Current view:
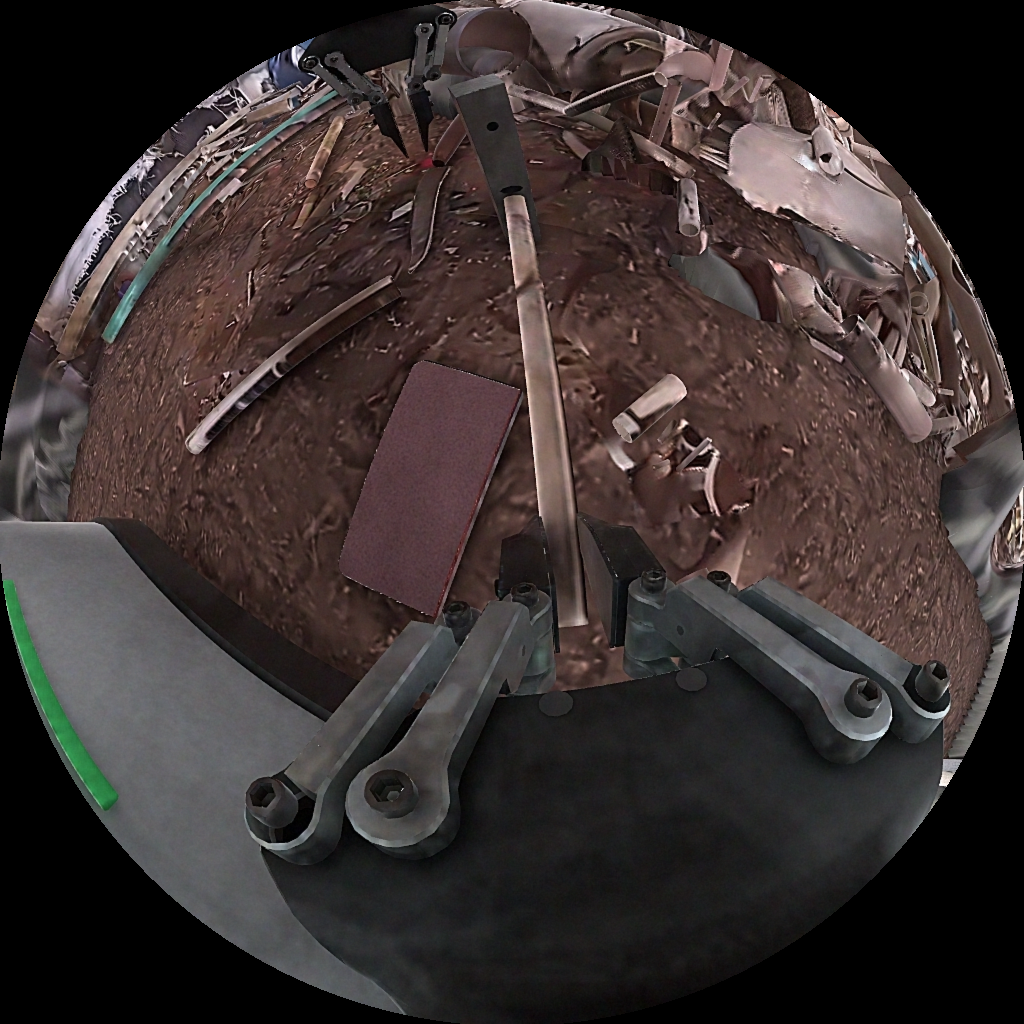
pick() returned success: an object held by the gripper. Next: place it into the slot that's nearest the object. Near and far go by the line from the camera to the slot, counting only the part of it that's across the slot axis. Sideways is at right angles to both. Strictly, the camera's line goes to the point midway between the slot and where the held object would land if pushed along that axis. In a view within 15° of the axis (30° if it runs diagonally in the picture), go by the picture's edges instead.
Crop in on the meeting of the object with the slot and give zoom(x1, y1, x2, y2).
zoom(460, 160, 560, 260)
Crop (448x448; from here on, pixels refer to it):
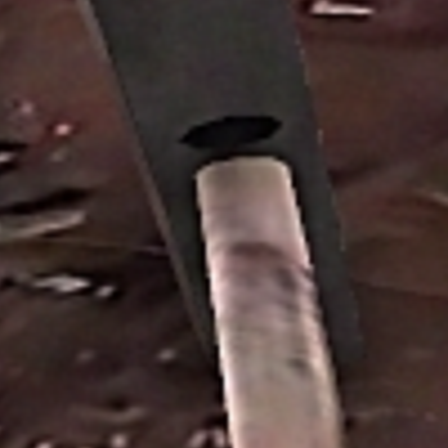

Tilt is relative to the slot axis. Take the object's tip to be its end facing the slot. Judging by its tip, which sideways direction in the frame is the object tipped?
Right

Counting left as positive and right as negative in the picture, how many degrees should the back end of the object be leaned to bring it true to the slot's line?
-7.5°

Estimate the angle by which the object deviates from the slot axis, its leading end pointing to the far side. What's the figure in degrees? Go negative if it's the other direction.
+14.7

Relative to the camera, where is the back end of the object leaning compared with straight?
Toward the camera

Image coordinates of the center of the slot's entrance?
[231, 132]

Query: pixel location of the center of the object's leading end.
[241, 169]

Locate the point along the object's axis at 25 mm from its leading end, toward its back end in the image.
[254, 238]

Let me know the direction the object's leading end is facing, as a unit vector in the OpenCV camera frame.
[-0.07, -0.97, 0.22]

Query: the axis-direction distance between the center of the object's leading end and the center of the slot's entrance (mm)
11.3

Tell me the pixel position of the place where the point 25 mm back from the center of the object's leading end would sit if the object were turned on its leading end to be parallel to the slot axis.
[291, 258]

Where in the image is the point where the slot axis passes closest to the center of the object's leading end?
[252, 168]

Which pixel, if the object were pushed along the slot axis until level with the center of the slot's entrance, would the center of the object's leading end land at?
[220, 133]

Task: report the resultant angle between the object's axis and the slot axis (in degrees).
16.4
